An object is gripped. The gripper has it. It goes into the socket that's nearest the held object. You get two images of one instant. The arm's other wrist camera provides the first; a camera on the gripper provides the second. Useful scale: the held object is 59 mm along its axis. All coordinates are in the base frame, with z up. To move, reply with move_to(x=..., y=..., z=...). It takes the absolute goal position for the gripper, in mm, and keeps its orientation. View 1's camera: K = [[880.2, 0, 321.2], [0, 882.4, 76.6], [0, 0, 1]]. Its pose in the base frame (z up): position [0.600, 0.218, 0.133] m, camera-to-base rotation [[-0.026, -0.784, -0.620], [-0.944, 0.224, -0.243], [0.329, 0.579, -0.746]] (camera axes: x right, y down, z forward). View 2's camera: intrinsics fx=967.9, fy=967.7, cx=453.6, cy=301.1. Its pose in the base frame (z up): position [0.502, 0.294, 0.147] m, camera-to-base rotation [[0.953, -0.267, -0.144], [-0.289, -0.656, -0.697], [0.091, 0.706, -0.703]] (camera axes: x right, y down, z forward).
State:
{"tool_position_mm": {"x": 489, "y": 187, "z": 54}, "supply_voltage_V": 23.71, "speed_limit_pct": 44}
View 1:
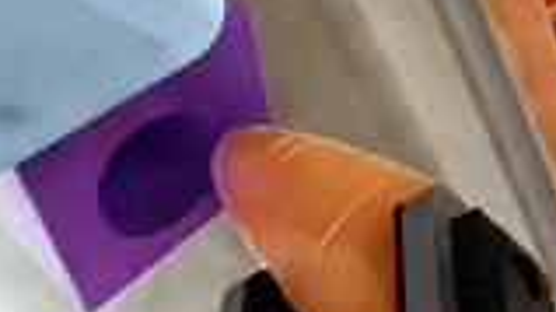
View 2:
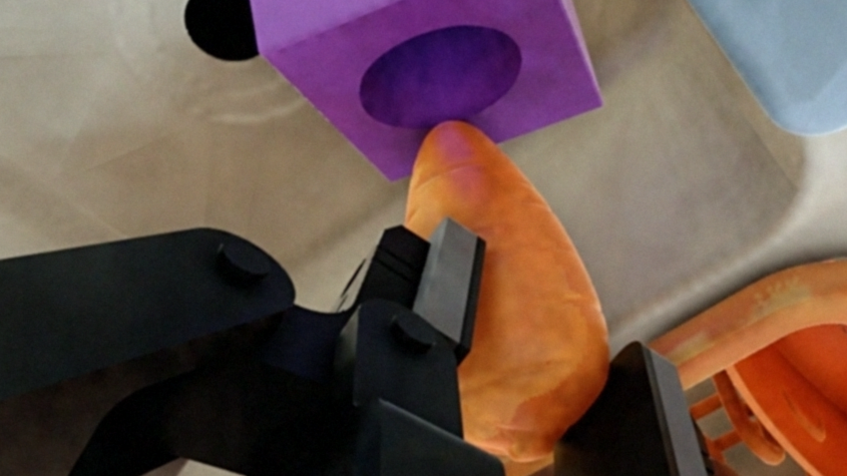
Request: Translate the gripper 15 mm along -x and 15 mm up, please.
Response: move_to(x=474, y=187, z=69)
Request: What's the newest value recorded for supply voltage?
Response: 23.71 V
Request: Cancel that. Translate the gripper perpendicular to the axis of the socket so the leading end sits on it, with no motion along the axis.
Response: move_to(x=491, y=199, z=60)
